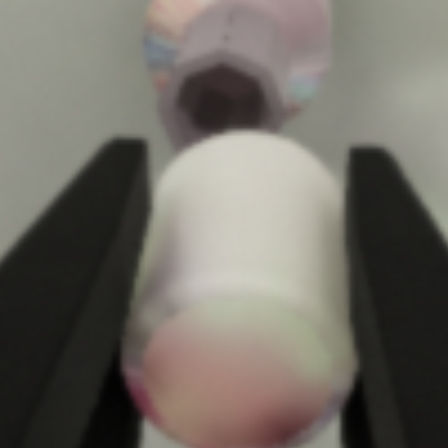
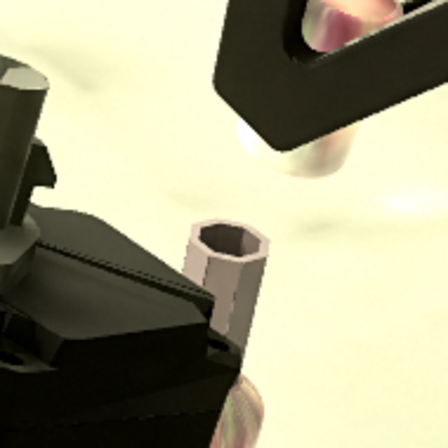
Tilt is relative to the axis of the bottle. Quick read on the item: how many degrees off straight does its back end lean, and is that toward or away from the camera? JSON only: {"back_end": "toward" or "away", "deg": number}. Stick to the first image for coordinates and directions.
{"back_end": "away", "deg": 7}

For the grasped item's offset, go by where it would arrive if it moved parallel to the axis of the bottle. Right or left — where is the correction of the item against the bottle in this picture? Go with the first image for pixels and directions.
Left

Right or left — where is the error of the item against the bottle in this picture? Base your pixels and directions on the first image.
Right

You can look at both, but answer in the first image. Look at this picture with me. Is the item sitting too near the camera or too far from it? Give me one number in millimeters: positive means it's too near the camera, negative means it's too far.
-4.1 mm

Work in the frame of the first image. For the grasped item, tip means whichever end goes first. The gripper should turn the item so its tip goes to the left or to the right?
So the tip goes to the right.
